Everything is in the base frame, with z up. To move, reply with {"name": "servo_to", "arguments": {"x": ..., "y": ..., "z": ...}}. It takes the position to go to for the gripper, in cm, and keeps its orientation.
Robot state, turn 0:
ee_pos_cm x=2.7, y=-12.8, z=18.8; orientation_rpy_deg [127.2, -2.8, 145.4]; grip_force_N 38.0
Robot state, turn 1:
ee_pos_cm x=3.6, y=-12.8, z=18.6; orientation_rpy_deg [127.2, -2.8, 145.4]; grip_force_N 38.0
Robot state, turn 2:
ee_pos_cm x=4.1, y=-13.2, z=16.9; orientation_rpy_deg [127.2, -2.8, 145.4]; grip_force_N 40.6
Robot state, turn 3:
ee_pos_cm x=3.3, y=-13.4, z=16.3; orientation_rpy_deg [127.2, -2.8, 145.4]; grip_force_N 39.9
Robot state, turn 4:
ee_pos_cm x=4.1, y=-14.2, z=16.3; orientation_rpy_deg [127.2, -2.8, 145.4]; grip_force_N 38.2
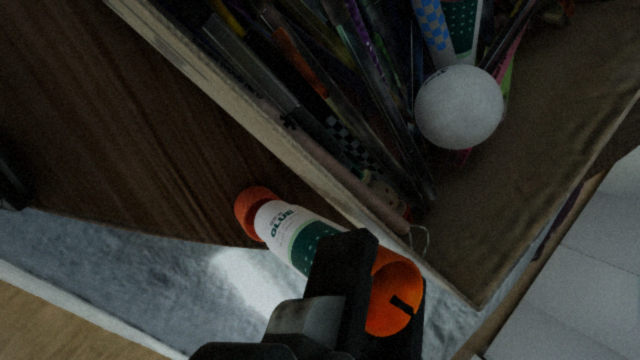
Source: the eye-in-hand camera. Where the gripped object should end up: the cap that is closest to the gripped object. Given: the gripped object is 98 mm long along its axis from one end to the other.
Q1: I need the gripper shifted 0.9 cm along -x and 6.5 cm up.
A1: {"name": "servo_to", "arguments": {"x": 3.2, "y": -14.2, "z": 22.8}}
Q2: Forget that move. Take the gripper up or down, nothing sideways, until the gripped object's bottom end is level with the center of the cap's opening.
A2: {"name": "servo_to", "arguments": {"x": 4.1, "y": -14.2, "z": 15.8}}
